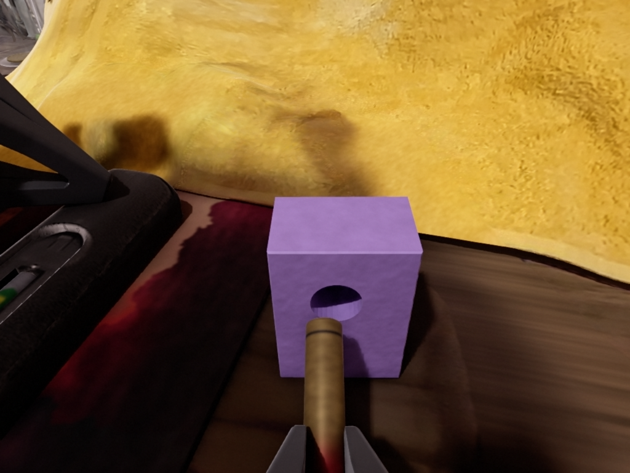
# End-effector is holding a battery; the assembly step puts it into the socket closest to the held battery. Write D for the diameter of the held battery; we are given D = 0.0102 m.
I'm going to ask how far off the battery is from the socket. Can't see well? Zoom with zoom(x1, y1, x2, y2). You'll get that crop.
zoom(220, 250, 440, 470)
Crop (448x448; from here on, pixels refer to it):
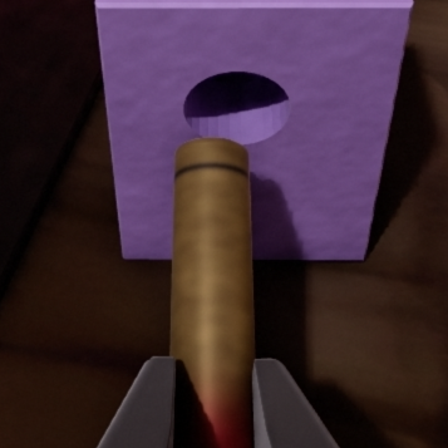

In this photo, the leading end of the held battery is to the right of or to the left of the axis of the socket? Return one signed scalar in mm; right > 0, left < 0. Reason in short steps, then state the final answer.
Leading end at (211,144), socket at (236,109)
Gap along the axis ≈ 7.4 mm
Pushed straight in, it lands at (211,104)
Its miss has a component of 25.3 px left
Scale that way ≈ 6.86 px/mm
Offset = 25.3 / 6.86 = 3.7 mm
Final answer: -3.7

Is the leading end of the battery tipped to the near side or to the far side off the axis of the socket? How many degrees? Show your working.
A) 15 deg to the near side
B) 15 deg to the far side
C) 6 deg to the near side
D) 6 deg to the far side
If it were straight, the battery would be seen about 50° from end-on
It's seen about 65° from end-on
Its tail end leans 65 - 50 = 15° to the far side, so its leading end points to the near side
Final answer: A
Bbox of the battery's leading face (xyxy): [175, 127, 247, 159]
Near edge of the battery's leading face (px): (210,127)
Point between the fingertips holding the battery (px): (213,401)
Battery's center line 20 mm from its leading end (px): (212,291)
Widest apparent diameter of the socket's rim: 107 px
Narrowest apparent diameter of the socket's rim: 73 px
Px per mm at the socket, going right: 6.8
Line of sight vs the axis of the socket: 47 deg
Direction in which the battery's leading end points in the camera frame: [0.01, -0.81, 0.59]
